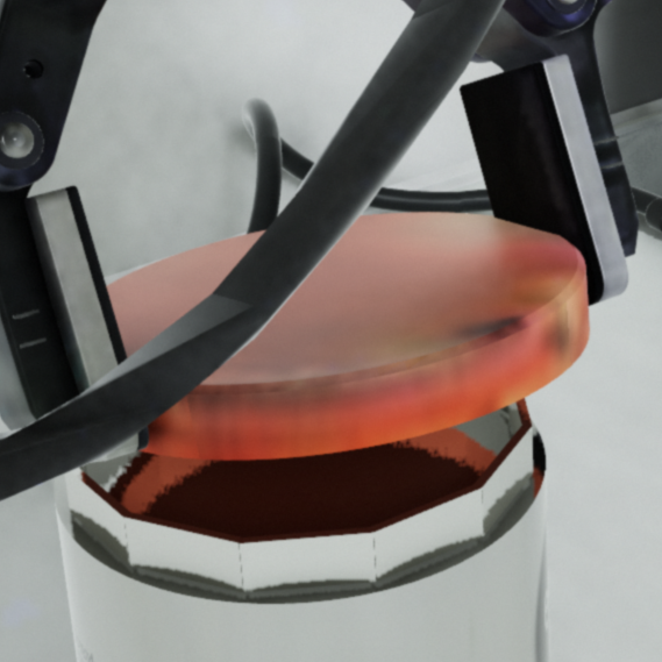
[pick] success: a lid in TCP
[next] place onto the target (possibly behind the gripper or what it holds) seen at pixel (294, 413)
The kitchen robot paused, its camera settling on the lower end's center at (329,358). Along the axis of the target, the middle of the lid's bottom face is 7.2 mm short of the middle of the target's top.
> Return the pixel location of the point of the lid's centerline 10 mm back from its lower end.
(319,293)
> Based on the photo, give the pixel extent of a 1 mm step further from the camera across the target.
3.4
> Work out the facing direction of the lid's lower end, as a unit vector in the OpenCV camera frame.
[0.16, 0.94, 0.31]
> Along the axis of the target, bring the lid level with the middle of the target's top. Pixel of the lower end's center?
(332,401)
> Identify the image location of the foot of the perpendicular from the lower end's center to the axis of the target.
(290,370)
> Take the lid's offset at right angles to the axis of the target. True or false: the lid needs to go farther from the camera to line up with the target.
False
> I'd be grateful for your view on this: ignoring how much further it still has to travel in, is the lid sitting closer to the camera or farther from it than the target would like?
farther
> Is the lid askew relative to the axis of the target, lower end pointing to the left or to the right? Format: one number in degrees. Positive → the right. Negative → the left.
+4
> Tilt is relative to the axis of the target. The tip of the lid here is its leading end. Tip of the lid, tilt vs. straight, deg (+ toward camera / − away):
9°
